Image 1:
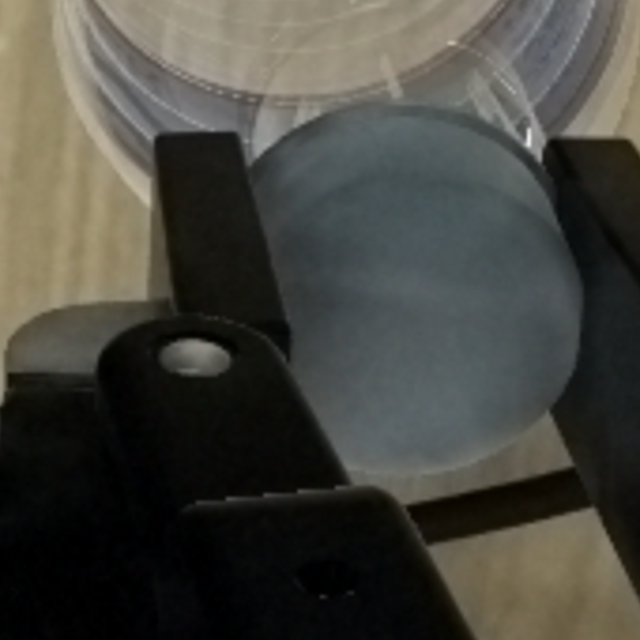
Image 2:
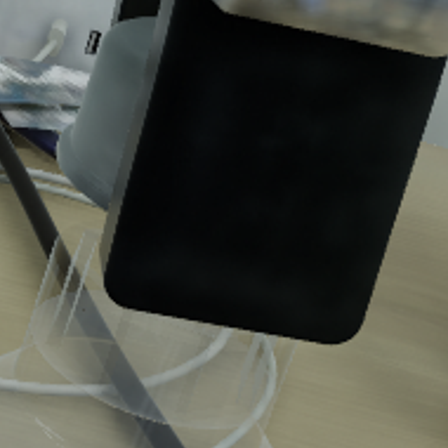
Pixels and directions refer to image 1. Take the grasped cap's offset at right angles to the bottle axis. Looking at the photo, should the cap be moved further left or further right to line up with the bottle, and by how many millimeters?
Further right, 3.4 mm
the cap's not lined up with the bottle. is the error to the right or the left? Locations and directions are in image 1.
to the left
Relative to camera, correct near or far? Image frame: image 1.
Far
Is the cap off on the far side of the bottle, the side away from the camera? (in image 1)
No
